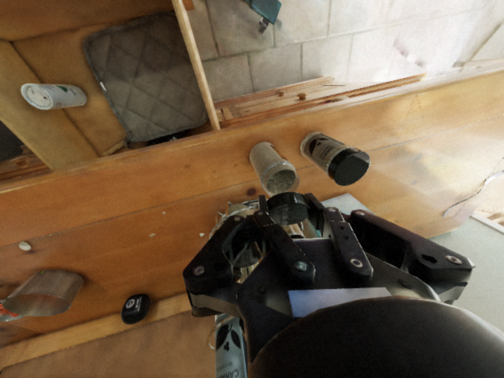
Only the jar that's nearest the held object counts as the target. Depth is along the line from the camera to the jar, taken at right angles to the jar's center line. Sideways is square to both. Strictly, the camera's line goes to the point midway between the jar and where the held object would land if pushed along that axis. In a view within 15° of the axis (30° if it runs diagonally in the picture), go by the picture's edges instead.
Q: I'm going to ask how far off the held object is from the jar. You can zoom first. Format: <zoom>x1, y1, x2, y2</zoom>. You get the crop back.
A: <zoom>230, 130, 340, 240</zoom>
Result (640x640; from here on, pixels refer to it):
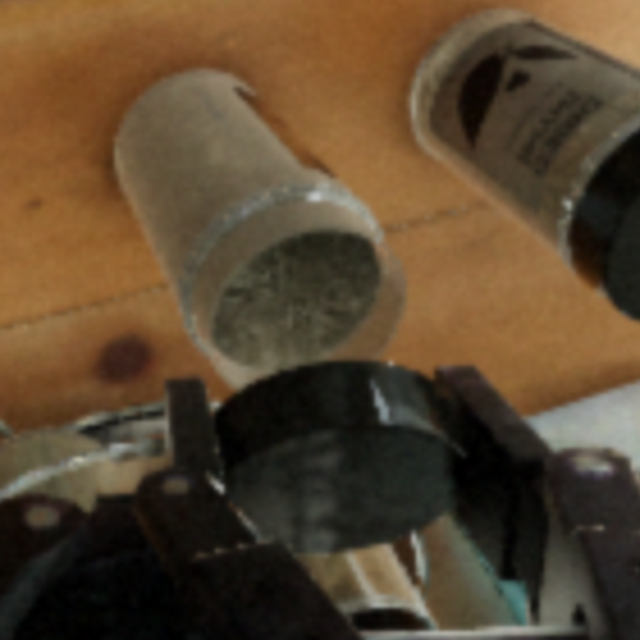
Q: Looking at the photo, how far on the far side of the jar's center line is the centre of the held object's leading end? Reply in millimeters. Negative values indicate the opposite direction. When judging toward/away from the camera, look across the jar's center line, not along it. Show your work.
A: Leading end at x=325, y=435, jar at x=307, y=319
Gap along the axis ≈ 20.7 mm
Pushed straight on, it lands at x=285, y=368
Its miss has a component of 30.3 px away from the camera
Scale that way ≈ 3.96 px/mm
Offset = 30.3 / 3.96 = 7.7 mm
Final answer: 7.7
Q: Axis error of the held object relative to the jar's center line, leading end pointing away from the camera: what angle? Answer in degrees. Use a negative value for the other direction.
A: -10
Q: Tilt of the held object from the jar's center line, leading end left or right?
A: Right
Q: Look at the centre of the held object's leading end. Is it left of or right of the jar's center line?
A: Left
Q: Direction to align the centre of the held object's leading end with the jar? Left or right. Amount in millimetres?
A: 8.6 mm right
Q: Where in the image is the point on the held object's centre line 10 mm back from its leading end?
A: x=334, y=484
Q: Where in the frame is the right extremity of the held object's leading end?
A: x=450, y=398
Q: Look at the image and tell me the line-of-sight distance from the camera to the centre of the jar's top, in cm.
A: 17.5 cm
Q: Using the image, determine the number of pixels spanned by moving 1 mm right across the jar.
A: 5.3
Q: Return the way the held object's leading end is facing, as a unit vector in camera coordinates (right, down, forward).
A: [-0.02, -0.78, 0.63]
